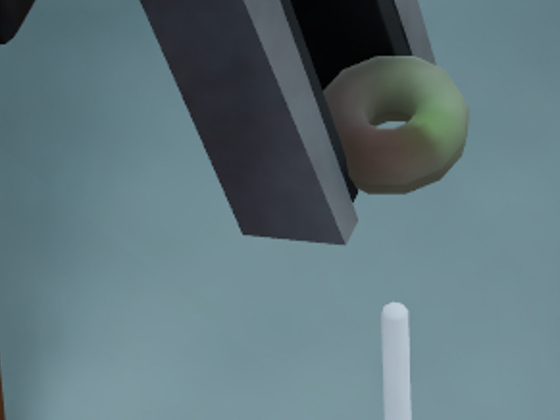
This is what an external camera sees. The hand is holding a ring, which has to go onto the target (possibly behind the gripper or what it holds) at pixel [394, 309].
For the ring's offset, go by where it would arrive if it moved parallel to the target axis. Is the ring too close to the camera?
Yes.

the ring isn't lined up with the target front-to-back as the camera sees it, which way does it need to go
back, away from the camera

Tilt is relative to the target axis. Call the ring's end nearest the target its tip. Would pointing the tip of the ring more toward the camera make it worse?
No

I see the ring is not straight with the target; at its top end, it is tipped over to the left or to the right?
It is tipped to the left.

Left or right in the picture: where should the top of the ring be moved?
Right

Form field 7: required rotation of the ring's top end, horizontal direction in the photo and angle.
Right, 5°
